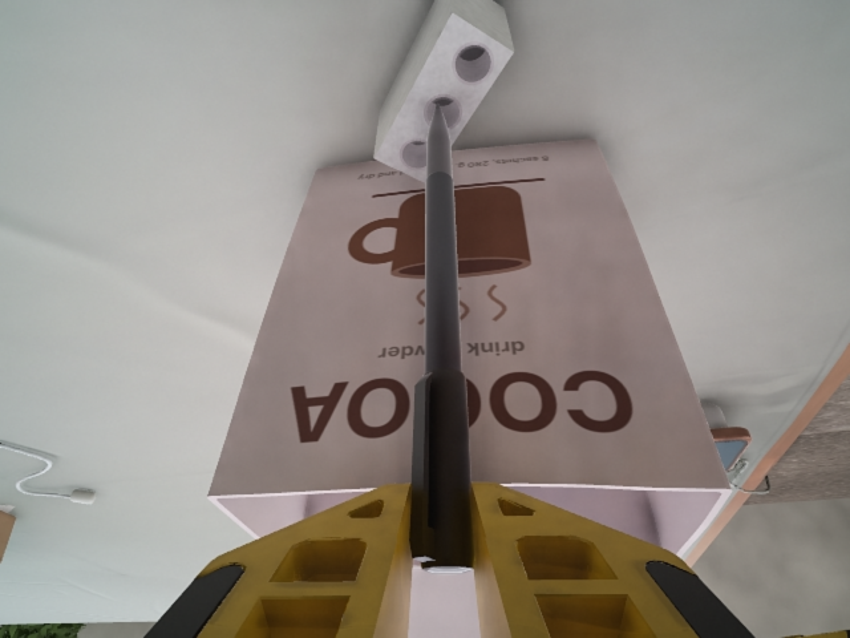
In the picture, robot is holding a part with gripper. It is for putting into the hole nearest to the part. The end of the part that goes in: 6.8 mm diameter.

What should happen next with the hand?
Swing the part's rear end 4.6 deg towards the camera, pivoting on its leading end. Move the part 2 mm right and 3 mm away from the camera. Then guide it straight in.

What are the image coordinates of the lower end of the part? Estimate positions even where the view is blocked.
x=437, y=104

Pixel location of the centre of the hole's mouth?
x=443, y=113

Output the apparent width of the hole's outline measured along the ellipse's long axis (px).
33 px

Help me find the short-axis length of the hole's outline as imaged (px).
31 px

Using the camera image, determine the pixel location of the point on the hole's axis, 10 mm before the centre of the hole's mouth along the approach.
x=443, y=127

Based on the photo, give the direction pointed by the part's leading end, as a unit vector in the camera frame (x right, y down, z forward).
[0.01, -0.83, 0.56]

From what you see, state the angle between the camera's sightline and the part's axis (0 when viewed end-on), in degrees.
31.9 deg

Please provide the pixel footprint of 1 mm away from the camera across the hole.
2.7

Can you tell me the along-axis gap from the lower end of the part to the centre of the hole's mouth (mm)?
0 mm

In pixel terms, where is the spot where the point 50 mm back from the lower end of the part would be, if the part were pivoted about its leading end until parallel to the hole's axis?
x=438, y=190

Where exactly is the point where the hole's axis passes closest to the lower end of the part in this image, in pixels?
x=443, y=113
